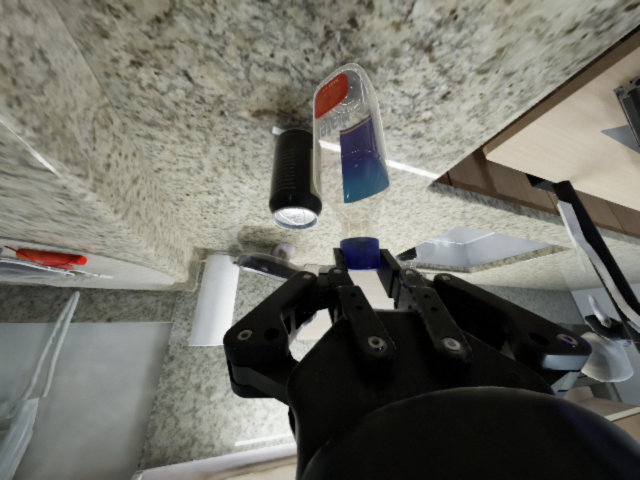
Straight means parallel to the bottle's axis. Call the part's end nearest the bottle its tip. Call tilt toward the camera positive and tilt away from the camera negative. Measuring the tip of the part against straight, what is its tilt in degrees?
+10°
